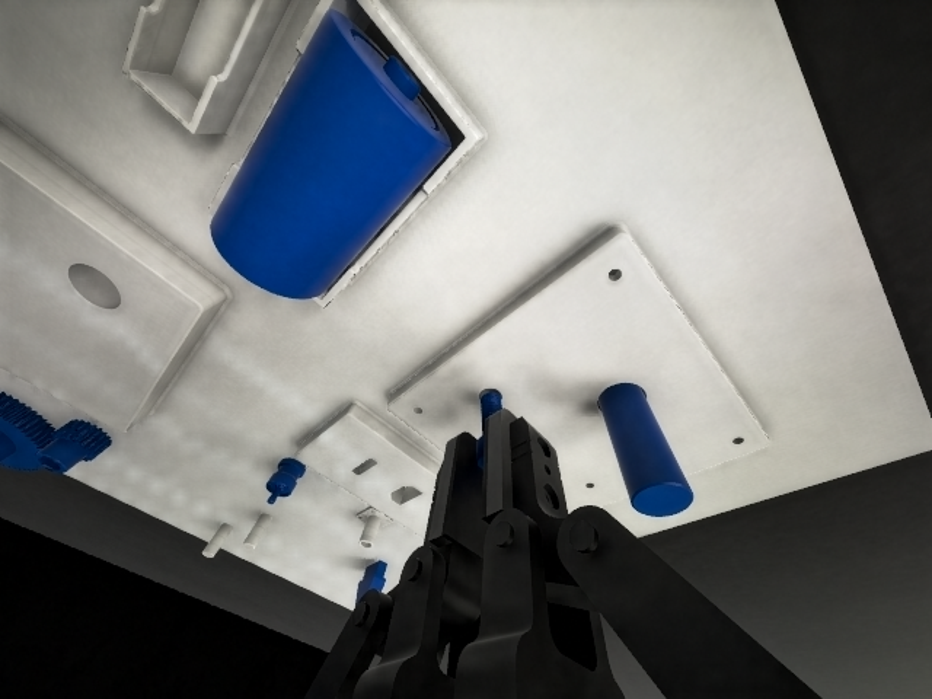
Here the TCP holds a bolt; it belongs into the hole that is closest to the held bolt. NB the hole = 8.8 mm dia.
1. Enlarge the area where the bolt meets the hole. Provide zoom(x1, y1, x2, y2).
zoom(430, 330, 580, 480)
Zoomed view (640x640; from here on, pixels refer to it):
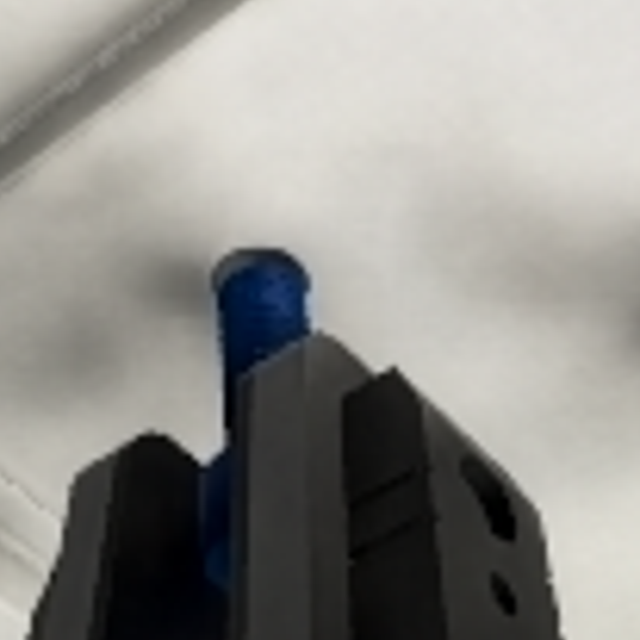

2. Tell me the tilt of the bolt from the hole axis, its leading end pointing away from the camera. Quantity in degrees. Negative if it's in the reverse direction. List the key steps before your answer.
If it were straight, the bolt would be seen about 42° from end-on
It's seen about 48° from end-on
Its back end leans 48 - 42 = 6° away from the camera, so its leading end points towards the camera
So: -6

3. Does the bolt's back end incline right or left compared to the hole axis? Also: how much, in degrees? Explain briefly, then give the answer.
Leading end at [261, 292]
10 mm back along its center line: [268, 378]
If it were straight, that would be at [256, 370]
The difference has a component of 13.2 px right
At about 11.59 px/mm, that's 13.2 / 11.59 = 1.1 mm
Its back end leans asin(1.1 / 10) = 6° that way, so its leading end points left
So: 6 deg right
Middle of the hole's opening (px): [259, 284]
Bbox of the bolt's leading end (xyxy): [217, 261, 305, 321]
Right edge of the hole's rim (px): [308, 288]
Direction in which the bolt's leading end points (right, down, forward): [-0.01, -0.64, 0.77]
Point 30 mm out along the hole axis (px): [241, 549]
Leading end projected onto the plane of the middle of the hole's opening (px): [261, 285]
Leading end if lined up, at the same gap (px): [259, 291]
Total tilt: 9 deg
